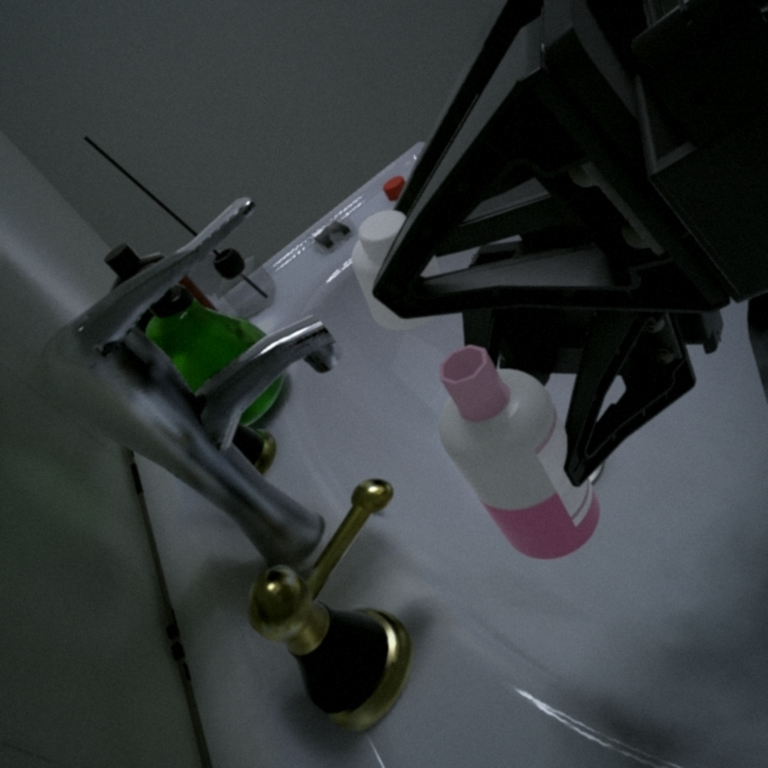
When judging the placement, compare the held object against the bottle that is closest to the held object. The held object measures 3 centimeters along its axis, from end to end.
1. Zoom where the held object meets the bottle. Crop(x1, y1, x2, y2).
crop(260, 230, 520, 490)
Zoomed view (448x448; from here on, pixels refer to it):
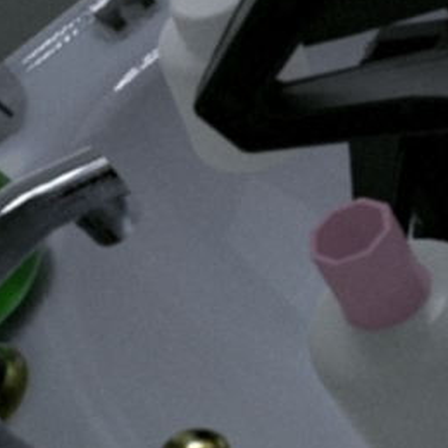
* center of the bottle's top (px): [349, 230]
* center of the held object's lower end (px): [255, 124]
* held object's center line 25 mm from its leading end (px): [217, 13]
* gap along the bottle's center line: 33.1 mm
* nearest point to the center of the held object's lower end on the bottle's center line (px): [278, 107]
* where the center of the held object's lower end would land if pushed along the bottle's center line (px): [329, 247]
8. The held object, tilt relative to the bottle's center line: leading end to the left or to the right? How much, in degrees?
left, 9.4°
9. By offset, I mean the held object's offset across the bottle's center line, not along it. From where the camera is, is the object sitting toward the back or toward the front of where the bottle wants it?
front
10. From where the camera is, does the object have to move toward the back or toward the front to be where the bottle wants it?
back
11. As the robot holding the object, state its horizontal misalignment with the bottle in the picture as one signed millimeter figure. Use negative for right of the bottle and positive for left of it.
+5.1 mm
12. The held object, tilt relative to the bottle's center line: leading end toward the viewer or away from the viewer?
away
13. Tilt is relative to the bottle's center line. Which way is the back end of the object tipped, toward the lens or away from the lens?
Toward the lens
